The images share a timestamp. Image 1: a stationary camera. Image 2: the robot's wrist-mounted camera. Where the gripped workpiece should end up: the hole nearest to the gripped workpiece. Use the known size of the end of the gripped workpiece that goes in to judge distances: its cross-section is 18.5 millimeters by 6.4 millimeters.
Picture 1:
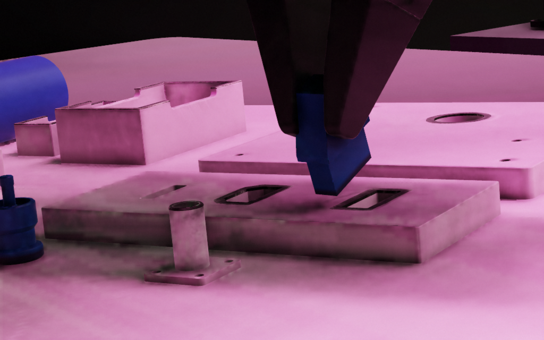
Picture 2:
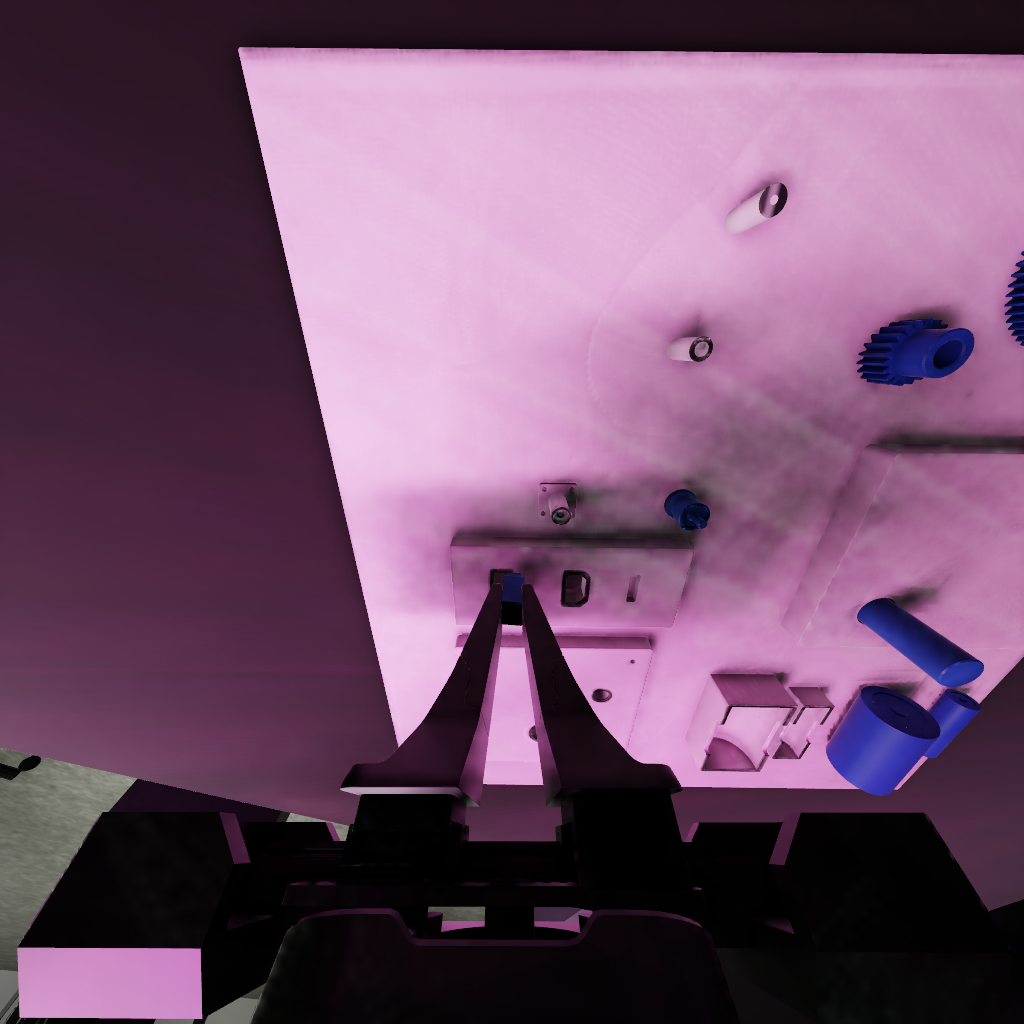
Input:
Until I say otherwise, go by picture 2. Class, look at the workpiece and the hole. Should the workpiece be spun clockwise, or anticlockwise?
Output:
anticlockwise

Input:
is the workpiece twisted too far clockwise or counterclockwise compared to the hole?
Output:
clockwise

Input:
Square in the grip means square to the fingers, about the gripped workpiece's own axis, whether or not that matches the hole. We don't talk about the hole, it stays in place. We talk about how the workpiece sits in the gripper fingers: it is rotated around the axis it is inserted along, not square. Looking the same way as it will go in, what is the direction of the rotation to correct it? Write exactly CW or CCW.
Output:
CCW

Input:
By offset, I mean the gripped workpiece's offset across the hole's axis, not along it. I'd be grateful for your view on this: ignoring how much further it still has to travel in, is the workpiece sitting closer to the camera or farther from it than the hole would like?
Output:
closer

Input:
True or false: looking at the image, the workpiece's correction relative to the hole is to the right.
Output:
False

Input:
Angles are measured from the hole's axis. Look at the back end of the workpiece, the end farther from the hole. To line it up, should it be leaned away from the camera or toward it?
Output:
Away

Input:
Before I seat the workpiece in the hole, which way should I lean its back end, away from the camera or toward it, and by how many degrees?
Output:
Away from the camera, by 20 degrees.

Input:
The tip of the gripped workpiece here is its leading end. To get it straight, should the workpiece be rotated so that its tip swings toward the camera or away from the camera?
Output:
Toward the camera
